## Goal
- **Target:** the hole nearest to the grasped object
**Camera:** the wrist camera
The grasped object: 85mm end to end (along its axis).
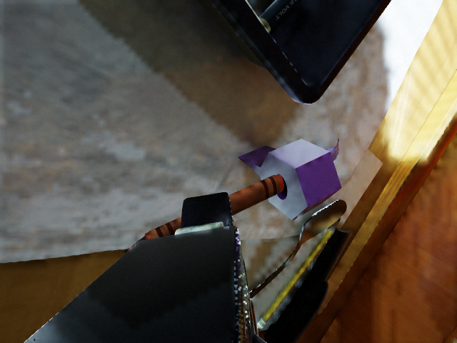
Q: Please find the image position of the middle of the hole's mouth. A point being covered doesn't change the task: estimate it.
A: [280, 187]
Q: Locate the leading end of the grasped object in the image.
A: [280, 182]
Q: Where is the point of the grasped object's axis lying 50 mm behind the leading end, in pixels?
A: [196, 221]
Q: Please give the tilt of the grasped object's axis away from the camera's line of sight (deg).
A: 64°
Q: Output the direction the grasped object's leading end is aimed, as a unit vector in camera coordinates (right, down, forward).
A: [0.89, -0.37, 0.28]
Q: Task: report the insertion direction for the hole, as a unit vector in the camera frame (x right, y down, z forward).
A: [0.85, -0.36, 0.39]
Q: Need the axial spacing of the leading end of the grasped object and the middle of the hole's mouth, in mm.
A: 6 mm
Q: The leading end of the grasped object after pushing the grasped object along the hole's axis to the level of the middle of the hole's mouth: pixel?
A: [288, 178]
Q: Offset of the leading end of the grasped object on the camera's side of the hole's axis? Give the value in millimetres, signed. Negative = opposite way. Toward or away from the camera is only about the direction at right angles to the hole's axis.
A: 12
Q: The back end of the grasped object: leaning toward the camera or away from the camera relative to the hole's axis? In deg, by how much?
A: Away, 7°
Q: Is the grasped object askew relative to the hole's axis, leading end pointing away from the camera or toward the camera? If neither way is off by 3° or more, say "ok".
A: Toward
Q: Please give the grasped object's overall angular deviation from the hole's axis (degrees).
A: 7°
